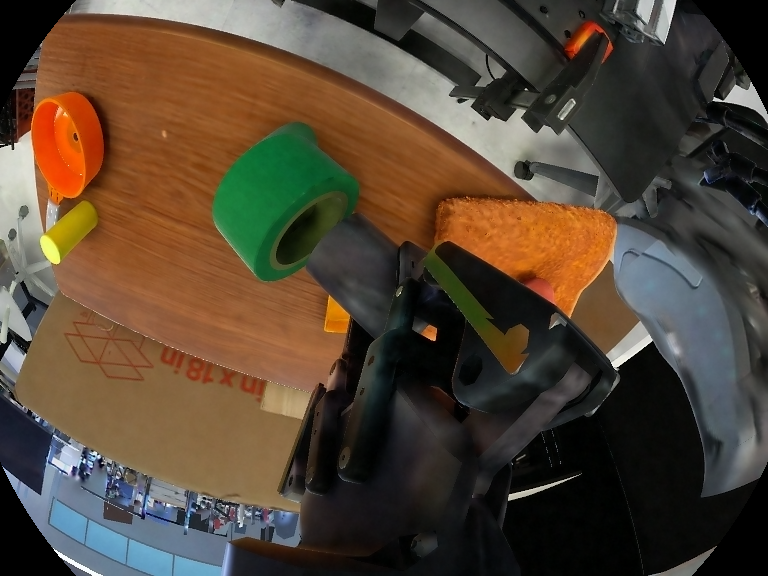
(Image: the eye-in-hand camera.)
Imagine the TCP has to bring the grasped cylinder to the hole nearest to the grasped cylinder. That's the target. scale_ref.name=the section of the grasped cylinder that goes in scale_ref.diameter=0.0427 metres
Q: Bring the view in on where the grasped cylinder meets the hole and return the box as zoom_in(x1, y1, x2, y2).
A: zoom_in(180, 140, 450, 410)
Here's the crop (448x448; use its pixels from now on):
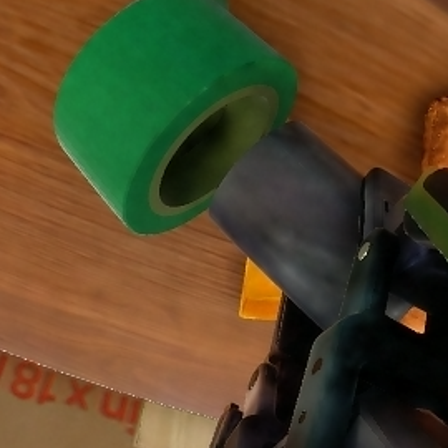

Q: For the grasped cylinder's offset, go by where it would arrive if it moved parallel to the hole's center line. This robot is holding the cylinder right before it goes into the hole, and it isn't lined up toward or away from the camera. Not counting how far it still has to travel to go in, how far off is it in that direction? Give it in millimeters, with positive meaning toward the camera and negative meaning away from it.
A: -2.6 mm

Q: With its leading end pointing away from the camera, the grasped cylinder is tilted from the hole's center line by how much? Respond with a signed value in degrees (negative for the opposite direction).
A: 0
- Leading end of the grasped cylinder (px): [258, 172]
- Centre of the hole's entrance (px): [216, 153]
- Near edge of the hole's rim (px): [192, 131]
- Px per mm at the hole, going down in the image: 3.1
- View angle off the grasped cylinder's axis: 72°
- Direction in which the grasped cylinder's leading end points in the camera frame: [-0.73, -0.68, 0.08]
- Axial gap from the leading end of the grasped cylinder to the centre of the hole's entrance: 13.9 mm
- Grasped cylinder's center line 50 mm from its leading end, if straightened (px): [372, 283]
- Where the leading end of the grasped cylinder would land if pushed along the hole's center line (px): [229, 144]
